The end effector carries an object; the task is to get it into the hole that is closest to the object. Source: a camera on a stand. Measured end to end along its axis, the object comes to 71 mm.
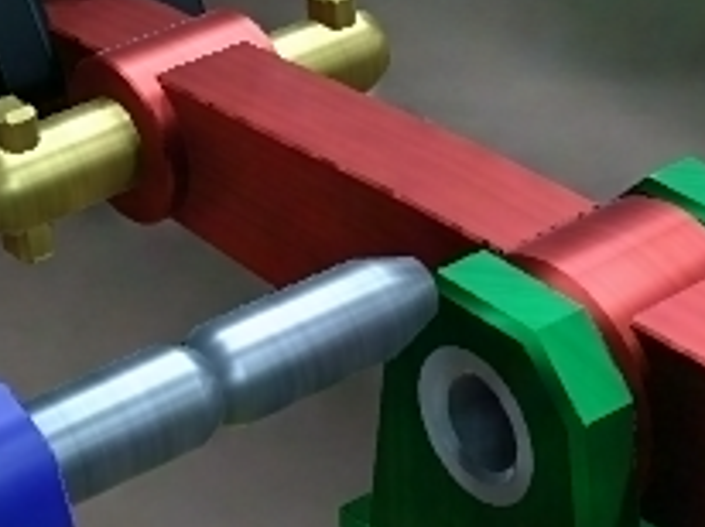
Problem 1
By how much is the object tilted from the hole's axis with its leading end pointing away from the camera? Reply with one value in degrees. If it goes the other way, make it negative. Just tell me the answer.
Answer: 0.6

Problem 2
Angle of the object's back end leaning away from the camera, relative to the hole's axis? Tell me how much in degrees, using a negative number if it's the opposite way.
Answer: -0.6

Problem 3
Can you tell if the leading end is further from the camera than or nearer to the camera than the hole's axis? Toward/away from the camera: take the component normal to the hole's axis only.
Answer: Nearer

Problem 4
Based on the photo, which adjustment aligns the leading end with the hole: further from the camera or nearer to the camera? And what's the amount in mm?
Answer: 5.4 mm further

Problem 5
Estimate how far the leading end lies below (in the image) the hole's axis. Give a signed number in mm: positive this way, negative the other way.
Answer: -10.1

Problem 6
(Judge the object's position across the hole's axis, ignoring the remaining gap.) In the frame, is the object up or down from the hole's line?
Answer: It's up from the line in the frame.

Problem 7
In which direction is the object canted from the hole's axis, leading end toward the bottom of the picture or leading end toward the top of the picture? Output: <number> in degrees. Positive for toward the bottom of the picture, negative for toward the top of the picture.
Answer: 0.4

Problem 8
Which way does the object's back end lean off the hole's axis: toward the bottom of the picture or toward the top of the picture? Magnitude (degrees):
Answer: 0.4° up

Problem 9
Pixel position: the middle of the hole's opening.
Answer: [475, 425]

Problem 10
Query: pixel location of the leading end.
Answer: [417, 288]

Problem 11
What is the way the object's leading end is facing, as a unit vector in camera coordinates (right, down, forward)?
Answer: [0.75, -0.39, 0.54]

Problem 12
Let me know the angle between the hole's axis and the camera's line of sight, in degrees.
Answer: 57.0

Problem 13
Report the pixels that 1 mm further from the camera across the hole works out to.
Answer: 7.8

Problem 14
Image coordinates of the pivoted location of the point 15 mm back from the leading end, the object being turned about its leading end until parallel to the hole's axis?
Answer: [236, 371]

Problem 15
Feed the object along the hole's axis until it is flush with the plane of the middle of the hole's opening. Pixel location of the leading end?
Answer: [450, 273]
